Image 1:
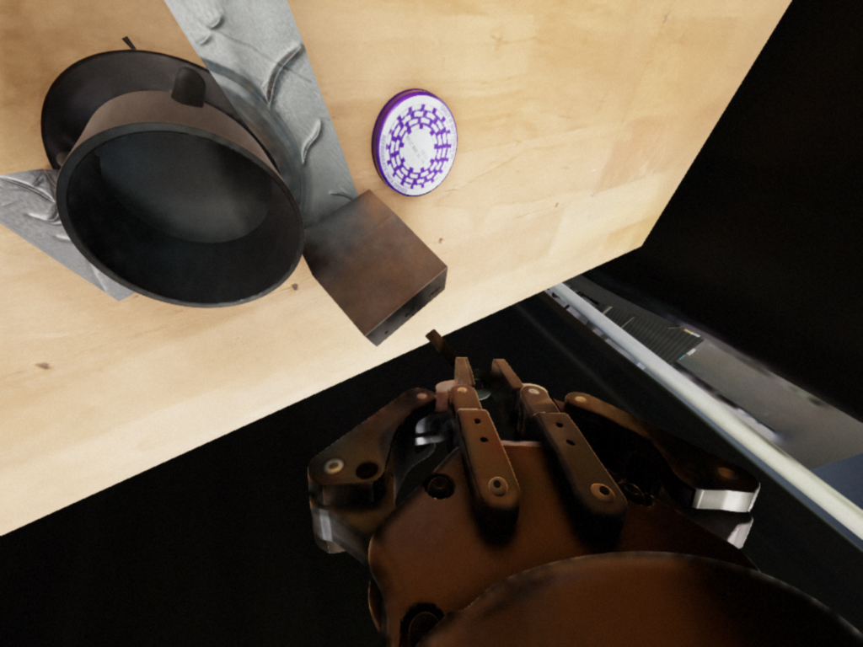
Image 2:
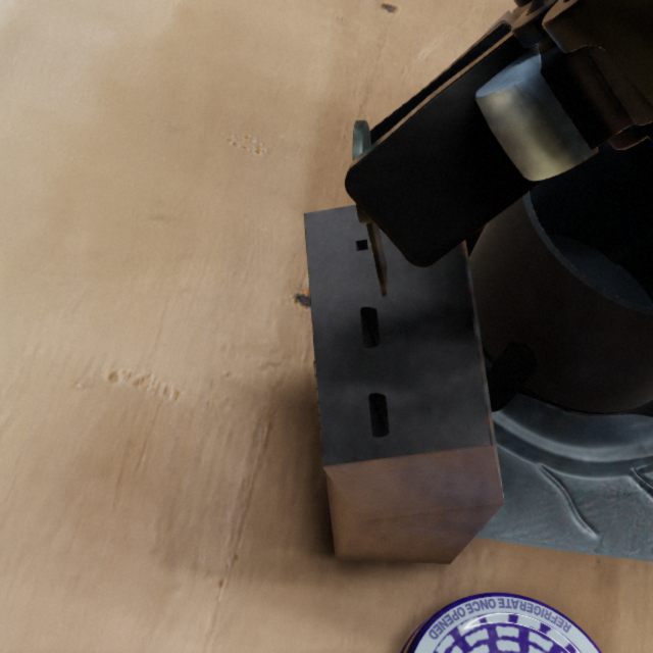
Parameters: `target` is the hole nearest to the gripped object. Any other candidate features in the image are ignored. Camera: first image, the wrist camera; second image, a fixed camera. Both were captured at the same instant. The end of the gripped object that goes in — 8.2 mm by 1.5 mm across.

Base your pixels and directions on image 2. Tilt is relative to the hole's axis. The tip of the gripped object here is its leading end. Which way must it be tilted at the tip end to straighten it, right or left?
right
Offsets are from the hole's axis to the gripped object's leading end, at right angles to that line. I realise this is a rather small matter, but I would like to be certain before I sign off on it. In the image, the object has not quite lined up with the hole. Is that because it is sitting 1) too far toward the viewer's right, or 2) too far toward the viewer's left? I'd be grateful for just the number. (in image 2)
1
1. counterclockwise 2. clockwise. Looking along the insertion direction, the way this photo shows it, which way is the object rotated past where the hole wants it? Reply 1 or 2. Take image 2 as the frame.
2
